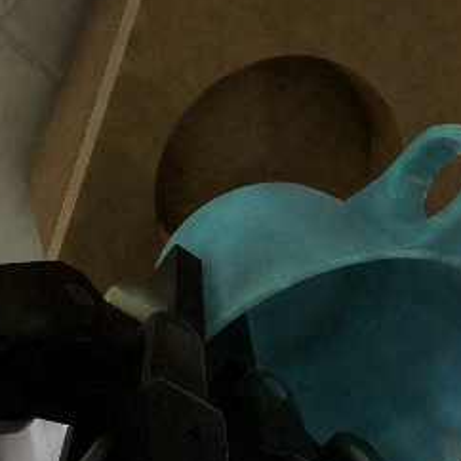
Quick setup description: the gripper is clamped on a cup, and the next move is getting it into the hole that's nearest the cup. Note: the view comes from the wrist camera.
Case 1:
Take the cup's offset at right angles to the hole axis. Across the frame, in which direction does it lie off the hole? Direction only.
left
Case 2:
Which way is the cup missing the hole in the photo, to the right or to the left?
It's missing it to the left.
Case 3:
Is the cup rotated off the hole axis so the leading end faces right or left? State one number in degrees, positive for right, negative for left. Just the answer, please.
-3
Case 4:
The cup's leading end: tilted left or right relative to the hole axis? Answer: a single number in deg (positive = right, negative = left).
-3
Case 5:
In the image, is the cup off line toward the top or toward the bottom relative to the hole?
Toward the bottom
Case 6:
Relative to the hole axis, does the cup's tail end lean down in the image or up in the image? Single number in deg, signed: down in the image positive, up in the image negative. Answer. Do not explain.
+8
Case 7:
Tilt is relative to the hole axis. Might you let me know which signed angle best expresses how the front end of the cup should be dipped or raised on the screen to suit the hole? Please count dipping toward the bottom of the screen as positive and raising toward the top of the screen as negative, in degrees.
+8°
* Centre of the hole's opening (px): (283, 191)
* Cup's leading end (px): (256, 275)
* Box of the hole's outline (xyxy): [154, 55, 404, 304]
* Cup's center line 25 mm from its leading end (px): (283, 326)
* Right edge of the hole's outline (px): (403, 183)
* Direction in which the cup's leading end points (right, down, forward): [-0.25, -0.59, 0.77]
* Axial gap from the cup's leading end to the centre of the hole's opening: 9.2 mm
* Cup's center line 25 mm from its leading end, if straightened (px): (279, 316)
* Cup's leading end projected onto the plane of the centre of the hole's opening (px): (249, 263)
